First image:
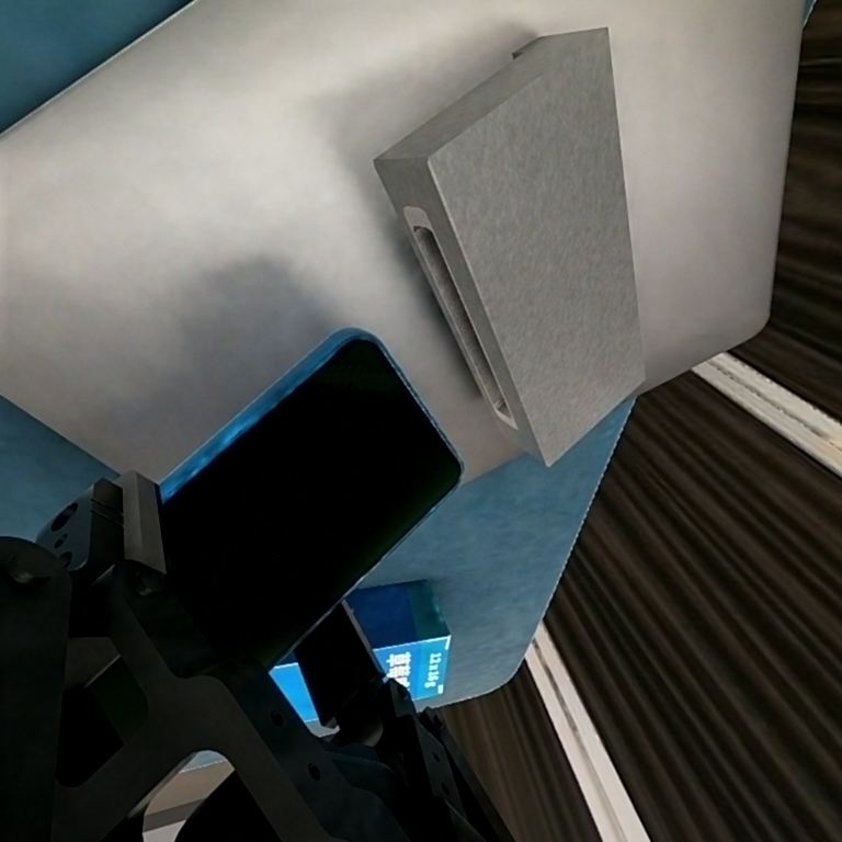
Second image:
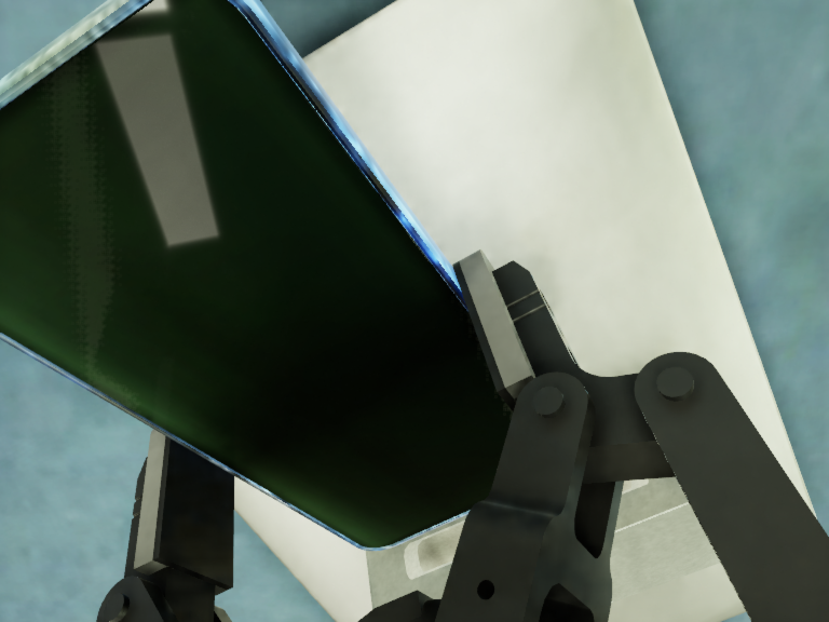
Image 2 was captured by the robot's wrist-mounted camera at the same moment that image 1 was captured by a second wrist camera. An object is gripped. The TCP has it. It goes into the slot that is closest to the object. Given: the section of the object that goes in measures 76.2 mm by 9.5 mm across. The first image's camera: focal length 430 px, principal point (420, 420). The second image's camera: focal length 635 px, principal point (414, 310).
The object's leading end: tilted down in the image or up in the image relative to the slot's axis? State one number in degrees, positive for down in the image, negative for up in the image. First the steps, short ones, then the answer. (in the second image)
Leading end at (472, 499)
50 mm back along its center line: (393, 430)
If it were straight, that would be at (398, 421)
The difference has a component of 7.4 px down in the image
At about 3.28 px/mm, that's 7.4 / 3.28 = 2.3 mm
Its rear end leans asin(2.3 / 50) = 3° that way, so its leading end points up in the image
Answer: -3
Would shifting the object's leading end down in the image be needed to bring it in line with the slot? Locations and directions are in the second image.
no
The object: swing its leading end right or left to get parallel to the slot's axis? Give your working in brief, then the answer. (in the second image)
Leading end at (472, 499)
50 mm back along its center line: (393, 430)
If it were straight, that would be at (398, 421)
The difference has a component of 5.4 px left
At about 3.5 px/mm, that's 5.4 / 3.5 = 1.5 mm
Its rear end leans asin(1.5 / 50) = 2° that way, so its leading end points right
Answer: left
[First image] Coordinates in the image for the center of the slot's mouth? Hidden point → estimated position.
(469, 337)
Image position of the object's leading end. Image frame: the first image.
(423, 404)
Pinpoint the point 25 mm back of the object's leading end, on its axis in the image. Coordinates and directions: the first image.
(366, 457)
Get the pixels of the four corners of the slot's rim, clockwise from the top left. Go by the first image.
(410, 224), (431, 228), (513, 421), (494, 408)
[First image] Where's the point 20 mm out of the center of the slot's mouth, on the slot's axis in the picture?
(423, 375)
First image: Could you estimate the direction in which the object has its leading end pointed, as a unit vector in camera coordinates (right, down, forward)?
[0.72, -0.68, 0.14]
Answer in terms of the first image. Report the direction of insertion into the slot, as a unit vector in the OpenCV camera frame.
[0.76, -0.64, 0.14]
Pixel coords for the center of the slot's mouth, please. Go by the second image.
(519, 516)
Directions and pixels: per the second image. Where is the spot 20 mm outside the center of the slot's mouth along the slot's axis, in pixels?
(497, 491)
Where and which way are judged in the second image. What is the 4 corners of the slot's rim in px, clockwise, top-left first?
(415, 542), (619, 457), (633, 486), (421, 573)
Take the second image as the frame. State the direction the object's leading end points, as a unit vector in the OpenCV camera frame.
[0.48, 0.56, 0.68]
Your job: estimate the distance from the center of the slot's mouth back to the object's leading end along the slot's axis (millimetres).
25.4
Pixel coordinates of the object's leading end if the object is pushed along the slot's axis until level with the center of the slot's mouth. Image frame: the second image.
(501, 530)
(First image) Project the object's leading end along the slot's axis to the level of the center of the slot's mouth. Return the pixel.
(481, 356)
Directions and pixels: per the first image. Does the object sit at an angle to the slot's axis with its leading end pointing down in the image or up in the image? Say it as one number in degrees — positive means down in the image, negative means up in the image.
-3
